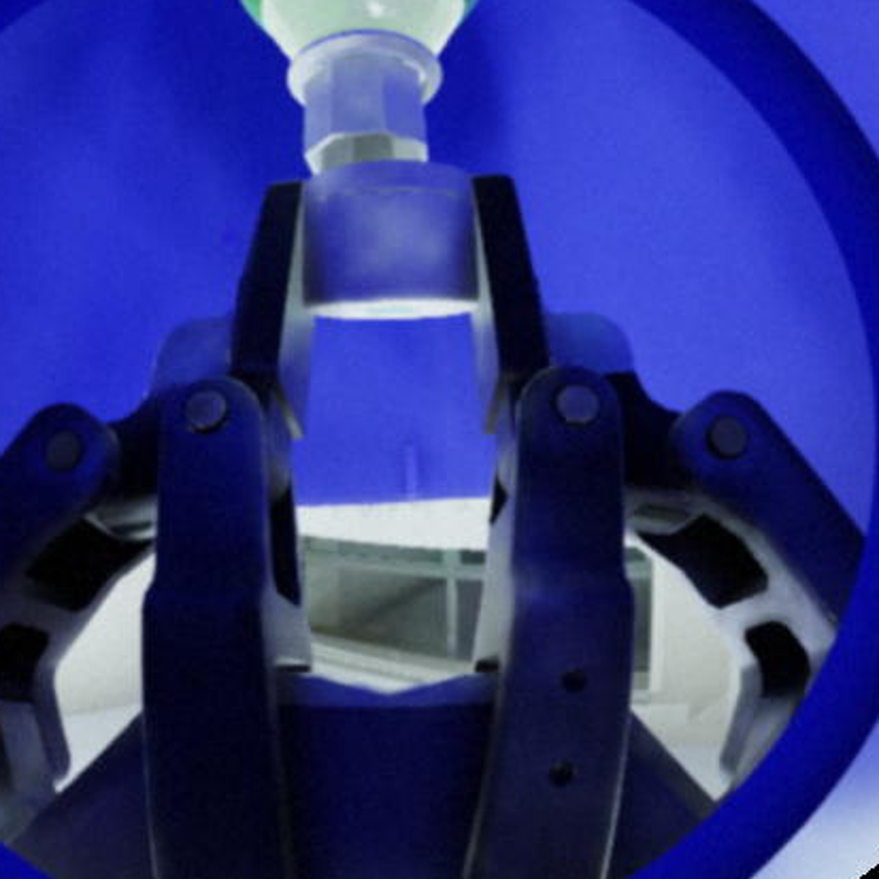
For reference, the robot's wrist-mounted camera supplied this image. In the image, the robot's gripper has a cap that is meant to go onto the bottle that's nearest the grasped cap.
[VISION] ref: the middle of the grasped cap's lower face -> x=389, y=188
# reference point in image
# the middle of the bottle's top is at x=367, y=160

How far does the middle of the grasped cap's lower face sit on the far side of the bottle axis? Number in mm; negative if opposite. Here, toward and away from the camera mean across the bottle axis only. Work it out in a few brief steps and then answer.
Leading end at x=389, y=188, bottle at x=367, y=160
Gap along the axis ≈ 10.9 mm
Pushed straight on, it lands at x=386, y=132
Its miss has a component of 27.7 px to the near side
Scale that way ≈ 2.54 px/mm
Offset = 27.7 / 2.54 = 10.9 mm
Final answer: -10.9
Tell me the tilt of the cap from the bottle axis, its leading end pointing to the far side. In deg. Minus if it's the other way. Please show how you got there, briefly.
Leading end at x=389, y=188
20 mm back along its center line: x=392, y=306
If it were straight, that would be at x=394, y=304
The difference has a component of 2.9 px to the far side
At about 1.37 px/mm, that's 2.9 / 1.37 = 2.1 mm
Its tail end leans asin(2.1 / 20) = 6° that way, so its leading end points to the near side
Final answer: -6
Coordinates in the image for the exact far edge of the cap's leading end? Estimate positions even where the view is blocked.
x=389, y=212
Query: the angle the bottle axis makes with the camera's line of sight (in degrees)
63°
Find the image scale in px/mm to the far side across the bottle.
2.3
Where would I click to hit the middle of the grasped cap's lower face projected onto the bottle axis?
x=369, y=213
